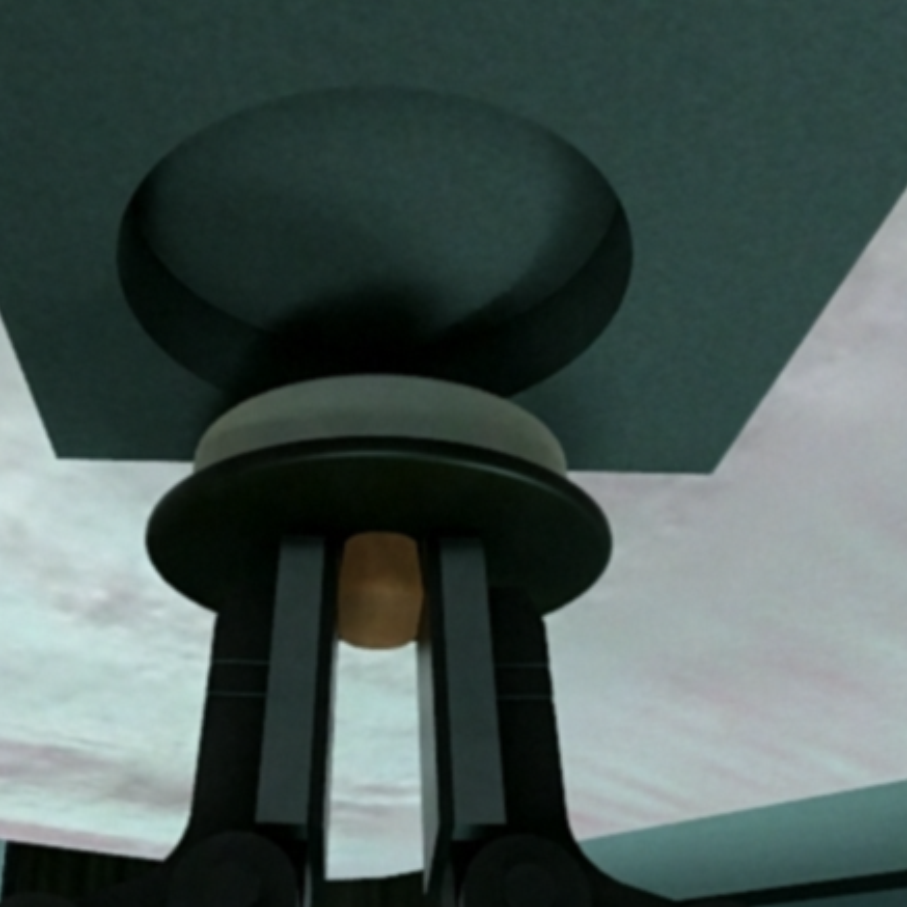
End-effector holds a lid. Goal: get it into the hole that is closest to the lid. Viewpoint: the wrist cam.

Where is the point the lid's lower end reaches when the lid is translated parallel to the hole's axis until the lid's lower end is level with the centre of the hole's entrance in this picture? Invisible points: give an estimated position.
(379, 389)
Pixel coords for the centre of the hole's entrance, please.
(375, 288)
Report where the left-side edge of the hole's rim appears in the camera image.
(122, 290)
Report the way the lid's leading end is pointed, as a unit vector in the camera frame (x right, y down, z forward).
[0.00, -0.92, 0.40]
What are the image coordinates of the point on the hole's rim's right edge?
(627, 286)
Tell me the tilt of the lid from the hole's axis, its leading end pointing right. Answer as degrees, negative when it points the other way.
1
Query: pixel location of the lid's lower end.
(380, 473)
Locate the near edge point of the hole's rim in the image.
(373, 85)
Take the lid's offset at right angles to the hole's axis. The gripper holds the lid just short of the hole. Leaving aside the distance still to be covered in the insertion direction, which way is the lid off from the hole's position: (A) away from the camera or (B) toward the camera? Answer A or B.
A
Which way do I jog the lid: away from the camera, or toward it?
toward
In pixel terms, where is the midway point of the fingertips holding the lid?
(379, 627)
